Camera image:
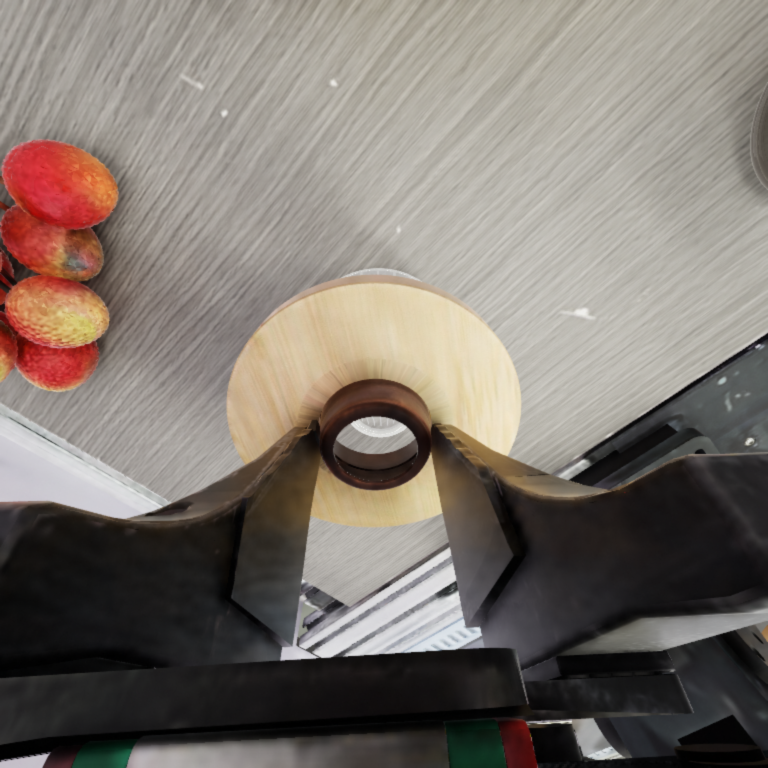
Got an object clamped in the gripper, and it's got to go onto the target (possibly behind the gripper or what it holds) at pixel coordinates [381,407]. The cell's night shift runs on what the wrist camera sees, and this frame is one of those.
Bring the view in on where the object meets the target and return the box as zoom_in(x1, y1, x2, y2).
zoom_in(210, 140, 620, 550)
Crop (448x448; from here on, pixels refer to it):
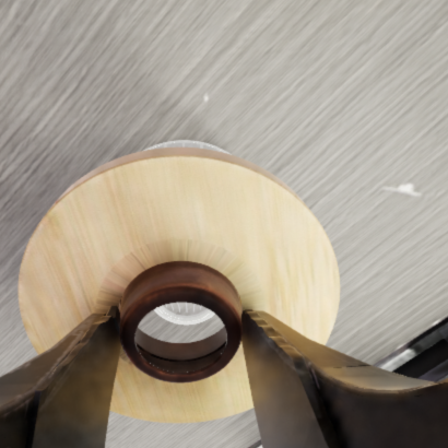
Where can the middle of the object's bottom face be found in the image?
(180, 297)
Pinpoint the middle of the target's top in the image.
(187, 292)
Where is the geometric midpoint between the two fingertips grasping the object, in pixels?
(180, 304)
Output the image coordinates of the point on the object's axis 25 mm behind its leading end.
(181, 336)
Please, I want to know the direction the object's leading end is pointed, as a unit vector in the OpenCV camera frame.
[-0.03, -0.48, 0.88]
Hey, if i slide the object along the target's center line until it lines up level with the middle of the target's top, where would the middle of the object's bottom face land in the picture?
(180, 292)
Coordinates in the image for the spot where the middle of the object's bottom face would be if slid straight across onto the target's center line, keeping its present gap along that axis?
(187, 297)
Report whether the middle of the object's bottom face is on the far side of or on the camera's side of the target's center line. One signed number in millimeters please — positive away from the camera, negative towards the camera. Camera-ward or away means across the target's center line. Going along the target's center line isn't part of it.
-0.1
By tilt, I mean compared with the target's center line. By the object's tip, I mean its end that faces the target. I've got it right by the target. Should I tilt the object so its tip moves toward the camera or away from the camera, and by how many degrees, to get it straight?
Tip away from the camera, 2.2°
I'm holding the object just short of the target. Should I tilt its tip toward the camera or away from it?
Away from the camera.
